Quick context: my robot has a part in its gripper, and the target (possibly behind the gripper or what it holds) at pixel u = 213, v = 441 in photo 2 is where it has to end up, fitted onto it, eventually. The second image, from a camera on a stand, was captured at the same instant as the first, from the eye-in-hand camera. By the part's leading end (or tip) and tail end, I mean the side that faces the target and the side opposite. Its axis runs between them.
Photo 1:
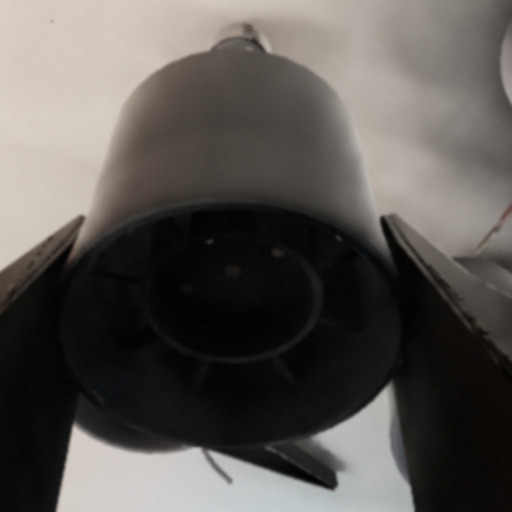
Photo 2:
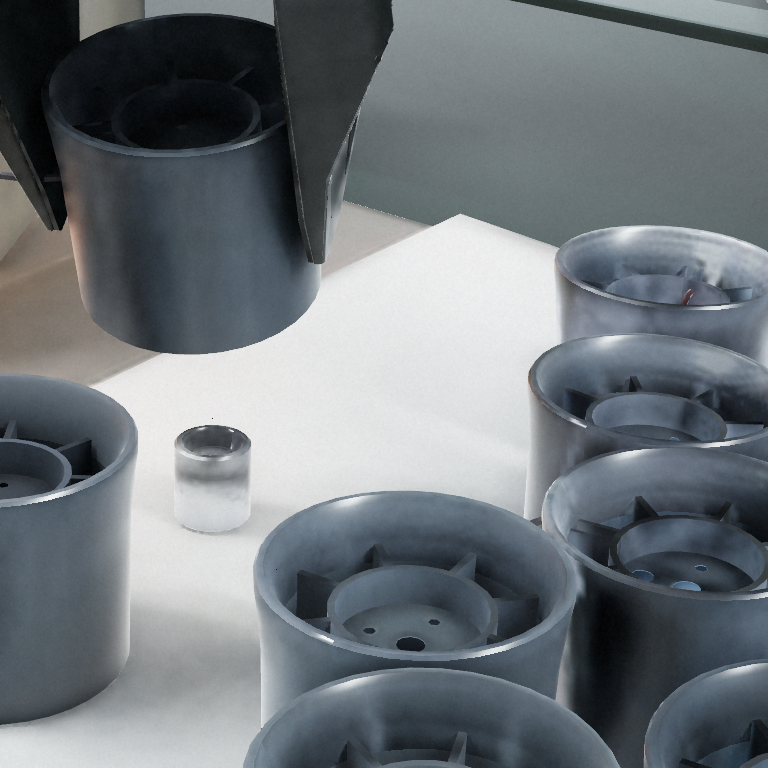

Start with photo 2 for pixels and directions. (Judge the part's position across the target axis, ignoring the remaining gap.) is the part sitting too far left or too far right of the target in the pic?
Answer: too far left
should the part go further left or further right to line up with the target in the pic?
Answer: further right
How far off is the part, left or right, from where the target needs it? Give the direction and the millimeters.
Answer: 2.8 mm left
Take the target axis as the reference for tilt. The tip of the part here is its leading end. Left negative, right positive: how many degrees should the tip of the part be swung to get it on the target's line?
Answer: -5°
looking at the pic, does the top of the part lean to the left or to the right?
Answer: left
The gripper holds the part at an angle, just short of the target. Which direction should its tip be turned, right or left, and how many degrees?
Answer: Left, 5 degrees
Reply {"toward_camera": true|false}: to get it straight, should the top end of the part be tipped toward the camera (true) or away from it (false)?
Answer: {"toward_camera": false}
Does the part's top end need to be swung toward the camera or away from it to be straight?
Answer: The top end needs to be swung away from the camera.
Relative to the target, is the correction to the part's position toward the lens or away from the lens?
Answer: Away from the lens
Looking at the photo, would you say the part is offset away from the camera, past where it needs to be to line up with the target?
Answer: No
